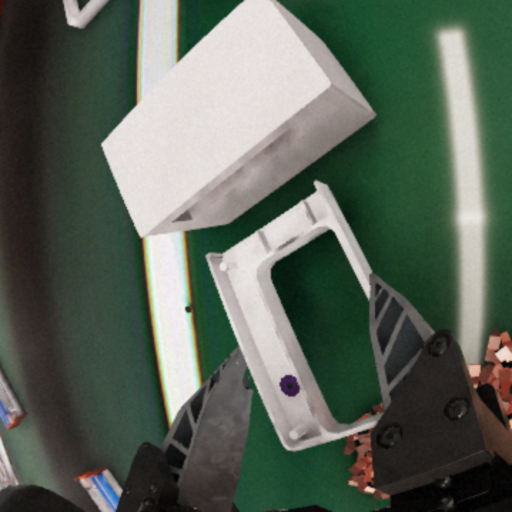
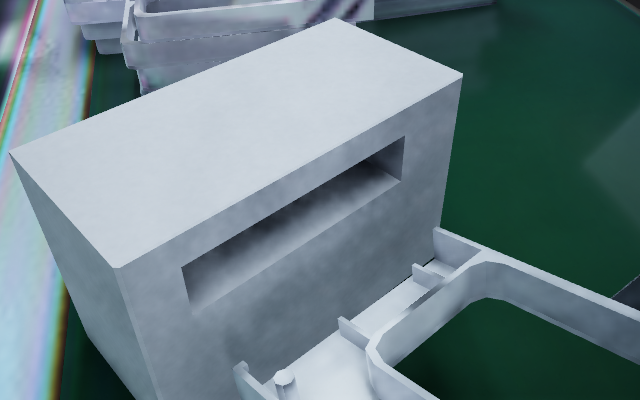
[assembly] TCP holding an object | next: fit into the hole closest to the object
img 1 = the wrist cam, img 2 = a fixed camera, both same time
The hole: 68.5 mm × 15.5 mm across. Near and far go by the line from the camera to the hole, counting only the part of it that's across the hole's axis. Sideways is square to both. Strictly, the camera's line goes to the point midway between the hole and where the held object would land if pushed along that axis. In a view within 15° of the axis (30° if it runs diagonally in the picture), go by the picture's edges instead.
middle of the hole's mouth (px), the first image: [235, 179]
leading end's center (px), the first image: [263, 222]
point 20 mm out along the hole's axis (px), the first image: [258, 221]
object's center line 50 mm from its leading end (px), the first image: [310, 328]
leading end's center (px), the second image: [349, 307]
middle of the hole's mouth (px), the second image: [307, 217]
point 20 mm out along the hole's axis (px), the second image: [367, 261]
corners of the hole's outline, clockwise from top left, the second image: [181, 267], [405, 135], [400, 181], [192, 315]
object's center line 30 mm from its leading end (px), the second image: [452, 370]
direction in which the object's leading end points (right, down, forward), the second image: [-0.65, -0.30, 0.70]
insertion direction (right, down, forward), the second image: [-0.67, -0.47, 0.57]
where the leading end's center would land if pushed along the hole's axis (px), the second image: [295, 263]
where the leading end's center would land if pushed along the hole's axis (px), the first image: [242, 185]

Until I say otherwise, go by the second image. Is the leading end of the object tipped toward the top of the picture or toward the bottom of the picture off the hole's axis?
down

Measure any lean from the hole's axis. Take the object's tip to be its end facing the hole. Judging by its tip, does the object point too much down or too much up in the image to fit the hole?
down

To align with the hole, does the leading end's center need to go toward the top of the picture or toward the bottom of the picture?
up

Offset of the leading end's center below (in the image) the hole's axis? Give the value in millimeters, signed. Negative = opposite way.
+11

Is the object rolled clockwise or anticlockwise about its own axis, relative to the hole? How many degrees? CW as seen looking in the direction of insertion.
clockwise, 1°

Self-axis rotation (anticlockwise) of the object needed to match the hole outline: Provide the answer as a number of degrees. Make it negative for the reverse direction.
+1

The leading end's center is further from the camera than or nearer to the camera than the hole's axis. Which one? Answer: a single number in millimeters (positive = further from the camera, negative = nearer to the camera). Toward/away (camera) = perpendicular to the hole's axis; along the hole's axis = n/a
+8

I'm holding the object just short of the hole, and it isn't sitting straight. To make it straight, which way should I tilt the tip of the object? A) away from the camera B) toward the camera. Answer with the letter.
B

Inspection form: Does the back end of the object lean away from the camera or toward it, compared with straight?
The back end leans 11° toward the camera.
